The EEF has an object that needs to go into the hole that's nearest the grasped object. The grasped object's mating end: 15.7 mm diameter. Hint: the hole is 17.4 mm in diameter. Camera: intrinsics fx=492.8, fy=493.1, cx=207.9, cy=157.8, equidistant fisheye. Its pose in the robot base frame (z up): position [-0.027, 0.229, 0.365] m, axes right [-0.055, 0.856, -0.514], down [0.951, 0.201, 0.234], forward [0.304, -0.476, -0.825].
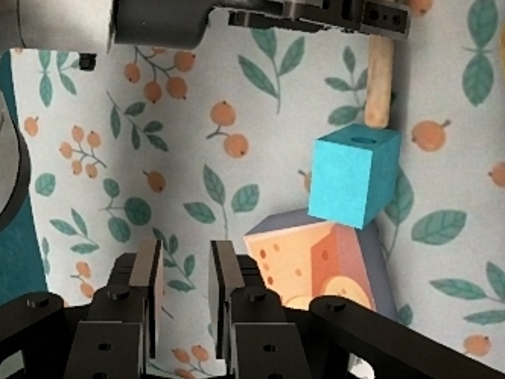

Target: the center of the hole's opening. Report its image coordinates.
(363, 140)

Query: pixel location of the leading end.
(376, 128)

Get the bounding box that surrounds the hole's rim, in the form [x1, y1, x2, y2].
[350, 137, 376, 144]

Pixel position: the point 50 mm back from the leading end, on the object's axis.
(381, 51)

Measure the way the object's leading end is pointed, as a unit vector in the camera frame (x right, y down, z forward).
[0.00, 0.96, 0.29]

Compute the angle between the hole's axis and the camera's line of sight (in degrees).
76.6°

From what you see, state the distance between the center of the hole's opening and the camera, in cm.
33.0 cm

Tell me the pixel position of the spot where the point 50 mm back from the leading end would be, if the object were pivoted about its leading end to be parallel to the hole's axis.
(382, 51)

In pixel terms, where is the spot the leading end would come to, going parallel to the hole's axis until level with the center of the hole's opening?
(374, 141)

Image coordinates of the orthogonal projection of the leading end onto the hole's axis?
(365, 127)

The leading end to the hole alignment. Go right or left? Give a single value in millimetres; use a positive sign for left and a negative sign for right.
7.2

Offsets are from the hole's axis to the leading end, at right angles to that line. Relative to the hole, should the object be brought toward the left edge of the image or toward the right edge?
It should be brought toward the left edge.

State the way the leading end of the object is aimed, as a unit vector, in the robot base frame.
[1.00, 0.06, -0.01]

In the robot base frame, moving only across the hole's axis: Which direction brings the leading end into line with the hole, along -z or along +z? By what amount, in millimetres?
Can't tell exactly from this view: somewhere between 5.0 mm -z and 9.0 mm +z. I'd look again from closer, or from another side.

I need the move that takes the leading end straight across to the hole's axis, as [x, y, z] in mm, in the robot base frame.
[0.3, -6.9, 2.3]

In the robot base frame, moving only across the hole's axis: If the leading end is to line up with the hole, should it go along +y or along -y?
-y

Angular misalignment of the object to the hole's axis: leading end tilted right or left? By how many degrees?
right, 1.3°
